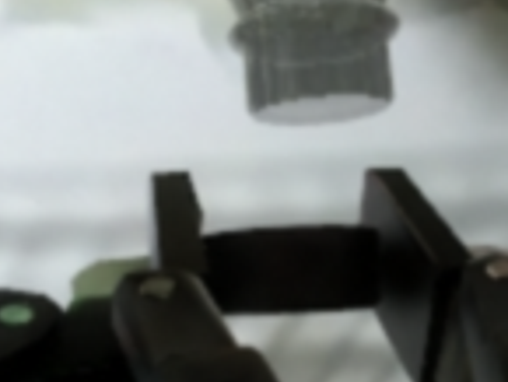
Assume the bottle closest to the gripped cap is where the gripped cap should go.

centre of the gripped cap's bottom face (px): (287, 235)
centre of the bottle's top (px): (320, 112)
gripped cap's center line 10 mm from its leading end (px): (289, 296)
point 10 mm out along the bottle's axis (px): (324, 172)
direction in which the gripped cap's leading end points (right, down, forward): [-0.01, -0.97, 0.25]
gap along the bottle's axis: 19.8 mm
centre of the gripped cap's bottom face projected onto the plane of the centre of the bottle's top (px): (280, 117)
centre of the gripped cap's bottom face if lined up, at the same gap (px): (328, 231)
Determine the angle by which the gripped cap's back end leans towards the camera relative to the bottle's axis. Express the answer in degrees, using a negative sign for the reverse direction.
1
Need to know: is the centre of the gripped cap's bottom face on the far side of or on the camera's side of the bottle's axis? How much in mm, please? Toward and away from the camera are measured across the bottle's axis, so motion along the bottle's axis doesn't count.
Can't tell exactly from this view: somewhere between 7.0 mm to the camera's side and 6.0 mm to the far side. A closer look or another angle would help.
